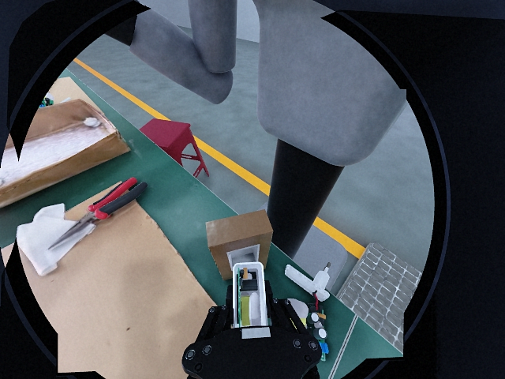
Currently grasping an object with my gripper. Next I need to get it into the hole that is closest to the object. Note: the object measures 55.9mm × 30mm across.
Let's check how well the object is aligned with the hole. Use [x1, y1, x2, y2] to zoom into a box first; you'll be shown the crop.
[180, 230, 290, 340]
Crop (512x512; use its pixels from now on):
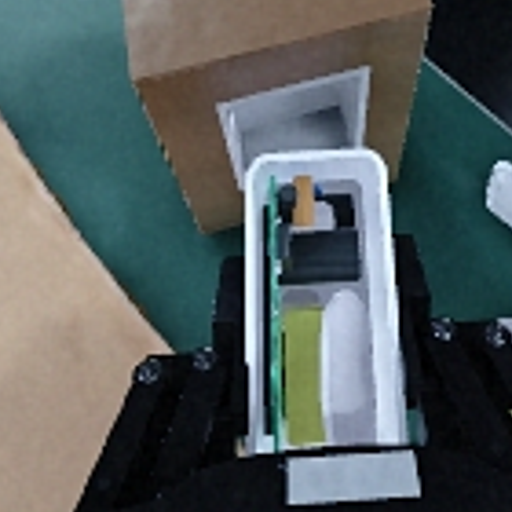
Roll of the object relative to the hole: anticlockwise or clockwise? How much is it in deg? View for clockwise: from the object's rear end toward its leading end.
0°
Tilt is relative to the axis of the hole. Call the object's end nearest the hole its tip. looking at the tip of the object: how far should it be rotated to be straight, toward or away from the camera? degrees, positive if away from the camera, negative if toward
+11°
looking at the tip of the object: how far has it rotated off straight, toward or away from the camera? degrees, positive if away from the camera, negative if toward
-11°
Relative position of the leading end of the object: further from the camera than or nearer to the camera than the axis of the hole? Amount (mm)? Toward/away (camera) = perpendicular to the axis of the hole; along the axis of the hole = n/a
Hard to tell from this view: somewhere between 8 mm nearer and 4 mm further. I'd look again from closer, or from another side.
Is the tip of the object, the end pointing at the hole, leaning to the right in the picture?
Yes
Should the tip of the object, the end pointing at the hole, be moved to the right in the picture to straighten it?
No
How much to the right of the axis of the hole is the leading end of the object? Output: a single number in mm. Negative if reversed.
+2
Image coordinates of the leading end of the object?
(314, 164)
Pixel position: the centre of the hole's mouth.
(298, 135)
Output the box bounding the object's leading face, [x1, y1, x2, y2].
[252, 147, 377, 177]
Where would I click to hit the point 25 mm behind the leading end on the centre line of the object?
(318, 281)
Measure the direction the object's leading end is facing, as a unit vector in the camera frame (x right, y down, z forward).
[-0.06, -0.87, 0.48]
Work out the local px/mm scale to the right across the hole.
4.0
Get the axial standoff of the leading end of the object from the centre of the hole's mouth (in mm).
8
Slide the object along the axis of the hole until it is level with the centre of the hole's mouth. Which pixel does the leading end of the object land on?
(306, 132)
